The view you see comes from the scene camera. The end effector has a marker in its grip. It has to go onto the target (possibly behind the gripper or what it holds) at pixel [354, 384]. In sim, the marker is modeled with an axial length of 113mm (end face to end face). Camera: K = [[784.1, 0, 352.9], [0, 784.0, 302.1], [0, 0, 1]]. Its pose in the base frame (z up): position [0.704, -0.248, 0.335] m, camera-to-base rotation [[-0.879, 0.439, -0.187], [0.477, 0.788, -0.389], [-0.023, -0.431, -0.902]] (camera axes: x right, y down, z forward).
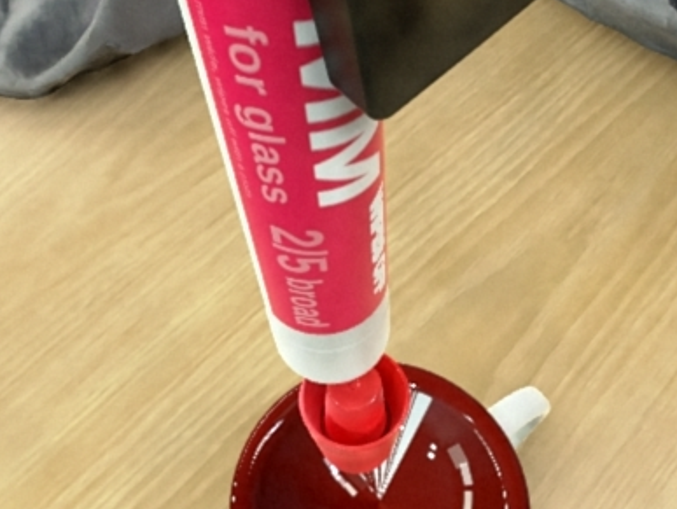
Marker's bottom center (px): (332, 332)
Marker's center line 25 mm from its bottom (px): (319, 249)
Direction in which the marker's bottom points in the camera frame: [0.04, 0.48, 0.88]
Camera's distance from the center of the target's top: 12.9 cm
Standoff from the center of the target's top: 6.2 mm
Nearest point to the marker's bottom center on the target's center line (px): (353, 371)
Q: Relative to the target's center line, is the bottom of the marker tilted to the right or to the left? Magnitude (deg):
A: 1° right
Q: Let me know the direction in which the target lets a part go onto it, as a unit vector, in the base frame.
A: [0.00, 0.00, -1.00]
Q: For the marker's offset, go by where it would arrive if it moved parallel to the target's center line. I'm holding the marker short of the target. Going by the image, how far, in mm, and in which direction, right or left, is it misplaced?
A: 2.7 mm, left
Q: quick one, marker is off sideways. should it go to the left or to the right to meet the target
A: to the right
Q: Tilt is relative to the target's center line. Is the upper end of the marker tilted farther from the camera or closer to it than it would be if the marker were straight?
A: farther
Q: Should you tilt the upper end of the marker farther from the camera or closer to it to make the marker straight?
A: closer
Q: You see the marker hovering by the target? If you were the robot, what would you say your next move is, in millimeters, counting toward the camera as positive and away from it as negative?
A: +6.9 mm
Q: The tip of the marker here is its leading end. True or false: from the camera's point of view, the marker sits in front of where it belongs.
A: False
